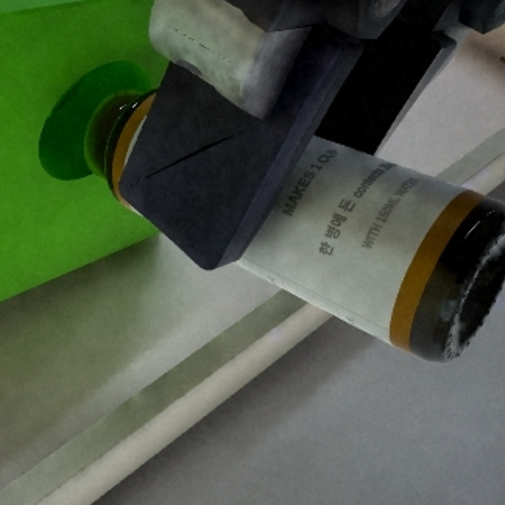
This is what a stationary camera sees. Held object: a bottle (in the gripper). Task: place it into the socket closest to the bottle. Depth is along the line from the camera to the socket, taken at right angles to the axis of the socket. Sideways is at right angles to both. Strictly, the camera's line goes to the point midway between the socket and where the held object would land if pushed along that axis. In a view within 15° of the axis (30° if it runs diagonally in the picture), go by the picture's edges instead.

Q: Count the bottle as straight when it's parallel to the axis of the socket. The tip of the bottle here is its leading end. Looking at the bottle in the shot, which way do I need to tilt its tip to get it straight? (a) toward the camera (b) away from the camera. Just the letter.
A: a
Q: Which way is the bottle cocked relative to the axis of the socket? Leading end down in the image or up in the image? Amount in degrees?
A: down, 14°
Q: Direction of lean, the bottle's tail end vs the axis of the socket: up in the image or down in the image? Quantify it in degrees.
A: up, 14°
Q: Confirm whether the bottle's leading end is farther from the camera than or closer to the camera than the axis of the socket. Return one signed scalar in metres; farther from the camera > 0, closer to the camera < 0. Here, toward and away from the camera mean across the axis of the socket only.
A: -0.0028
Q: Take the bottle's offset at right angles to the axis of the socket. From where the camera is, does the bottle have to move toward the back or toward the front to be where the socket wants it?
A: back
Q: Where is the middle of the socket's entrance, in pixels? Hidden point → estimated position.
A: (97,123)
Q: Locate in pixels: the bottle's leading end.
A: (118,134)
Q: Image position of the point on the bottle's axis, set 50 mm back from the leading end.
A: (349,233)
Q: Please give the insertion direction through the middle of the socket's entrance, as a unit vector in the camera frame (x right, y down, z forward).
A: [-0.61, -0.62, 0.49]
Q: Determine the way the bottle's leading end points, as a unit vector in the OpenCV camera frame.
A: [-0.69, -0.38, 0.62]
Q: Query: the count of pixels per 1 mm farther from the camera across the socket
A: 2.8
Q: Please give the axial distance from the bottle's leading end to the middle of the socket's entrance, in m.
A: 0.0074 m
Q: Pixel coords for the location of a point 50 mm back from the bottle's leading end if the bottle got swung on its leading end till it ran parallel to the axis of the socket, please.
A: (310,308)
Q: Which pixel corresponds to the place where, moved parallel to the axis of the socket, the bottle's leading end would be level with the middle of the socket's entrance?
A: (95,113)
